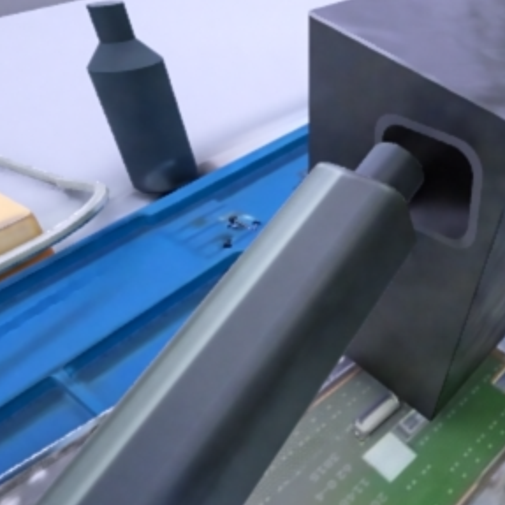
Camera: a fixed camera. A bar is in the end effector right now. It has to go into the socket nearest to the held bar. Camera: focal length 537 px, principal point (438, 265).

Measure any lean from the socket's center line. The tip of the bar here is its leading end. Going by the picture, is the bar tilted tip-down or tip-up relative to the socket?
tip-up

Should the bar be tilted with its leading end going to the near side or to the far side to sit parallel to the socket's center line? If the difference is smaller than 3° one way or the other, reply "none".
Far side

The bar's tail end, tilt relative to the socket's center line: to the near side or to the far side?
Far side
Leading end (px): (399, 163)
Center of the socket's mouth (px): (424, 183)
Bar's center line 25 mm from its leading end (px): (311, 282)
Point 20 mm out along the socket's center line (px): (342, 239)
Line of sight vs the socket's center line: 47°
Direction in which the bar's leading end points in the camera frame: [0.48, -0.77, 0.42]
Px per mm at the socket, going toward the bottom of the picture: 5.9
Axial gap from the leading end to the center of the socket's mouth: 3 mm
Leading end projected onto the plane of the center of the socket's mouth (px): (410, 157)
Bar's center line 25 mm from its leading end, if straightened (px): (282, 235)
